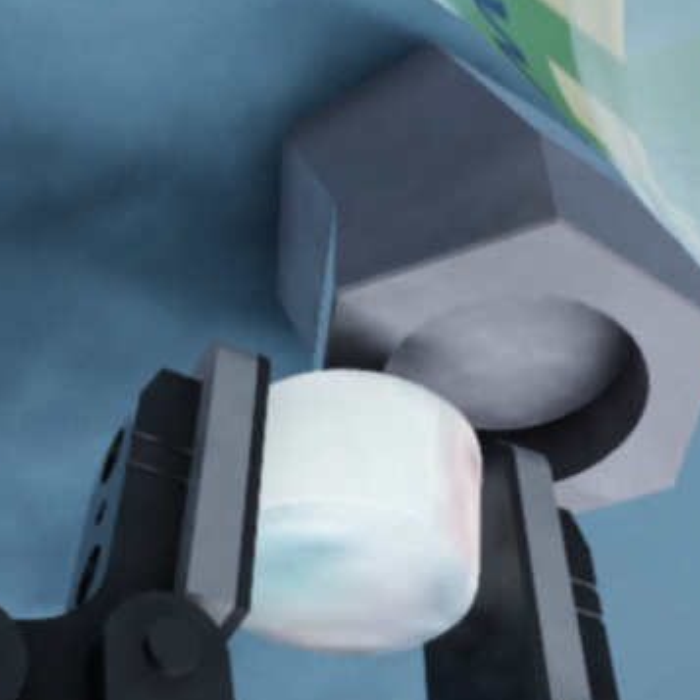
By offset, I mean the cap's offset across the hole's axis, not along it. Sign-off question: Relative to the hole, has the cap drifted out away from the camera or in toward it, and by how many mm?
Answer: In toward the camera, 4.8 mm

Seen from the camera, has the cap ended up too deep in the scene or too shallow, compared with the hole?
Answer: Too shallow

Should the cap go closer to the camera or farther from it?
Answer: Farther

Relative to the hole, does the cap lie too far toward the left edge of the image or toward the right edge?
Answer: It lies too far toward the left edge.

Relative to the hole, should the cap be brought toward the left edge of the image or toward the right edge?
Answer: It should be brought toward the right edge.

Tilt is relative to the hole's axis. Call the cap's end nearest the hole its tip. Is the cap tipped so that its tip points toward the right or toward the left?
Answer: Its tip points toward the right.

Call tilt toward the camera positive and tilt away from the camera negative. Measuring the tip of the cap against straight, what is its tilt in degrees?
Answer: +7°
